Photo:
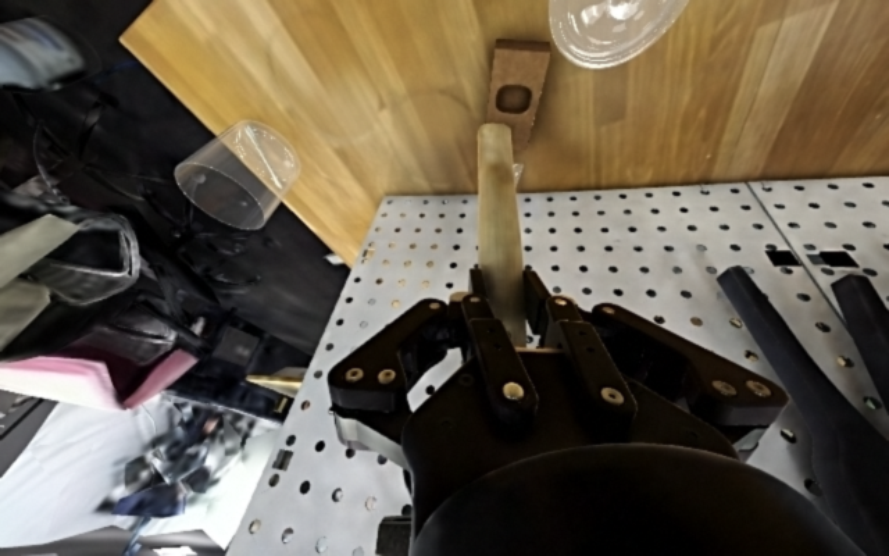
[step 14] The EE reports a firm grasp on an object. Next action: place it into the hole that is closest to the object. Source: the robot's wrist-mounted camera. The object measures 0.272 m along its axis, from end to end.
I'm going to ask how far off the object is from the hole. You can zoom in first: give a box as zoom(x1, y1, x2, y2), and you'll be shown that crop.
zoom(410, 50, 600, 240)
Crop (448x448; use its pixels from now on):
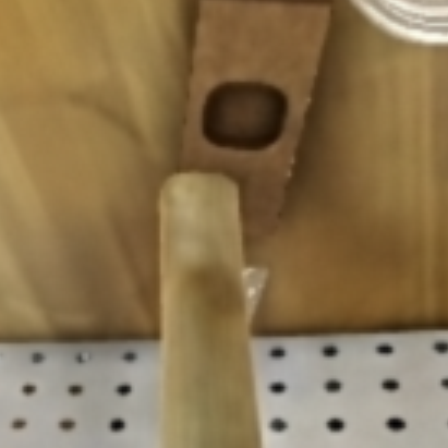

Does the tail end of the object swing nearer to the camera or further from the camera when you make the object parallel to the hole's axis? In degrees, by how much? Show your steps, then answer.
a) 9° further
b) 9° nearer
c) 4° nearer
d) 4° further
Leading end at (198, 196)
50 mm back along its center line: (202, 296)
If it were straight, that would be at (187, 275)
The difference has a component of 22.5 px further from the camera
At about 2.81 px/mm, that's 22.5 / 2.81 = 8.0 mm
Its tail end leans asin(8.0 / 50) = 9° that way, so its leading end points nearer to the camera
Final answer: b

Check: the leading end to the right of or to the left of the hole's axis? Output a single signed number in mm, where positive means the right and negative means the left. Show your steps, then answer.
Leading end at (198, 196), hole at (243, 117)
Gap along the axis ≈ 32.2 mm
Pushed straight in, it lands at (203, 154)
Its miss has a component of 37.1 px to the left
Scale that way ≈ 2.69 px/mm
Offset = 37.1 / 2.69 = 13.8 mm
Final answer: -13.8

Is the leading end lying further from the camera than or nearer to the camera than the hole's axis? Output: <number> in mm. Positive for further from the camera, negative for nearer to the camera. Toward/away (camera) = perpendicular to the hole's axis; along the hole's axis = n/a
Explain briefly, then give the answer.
Leading end at (198, 196), hole at (243, 117)
Gap along the axis ≈ 32.2 mm
Pushed straight in, it lands at (203, 154)
Its miss has a component of 37.9 px further from the camera
Scale that way ≈ 2.87 px/mm
Offset = 37.9 / 2.87 = 13.2 mm
Final answer: 13.2

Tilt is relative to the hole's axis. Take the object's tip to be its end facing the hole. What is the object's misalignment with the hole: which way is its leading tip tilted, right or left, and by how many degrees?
Left, 6 degrees

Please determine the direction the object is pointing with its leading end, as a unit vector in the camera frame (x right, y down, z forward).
[0.05, -0.89, 0.46]
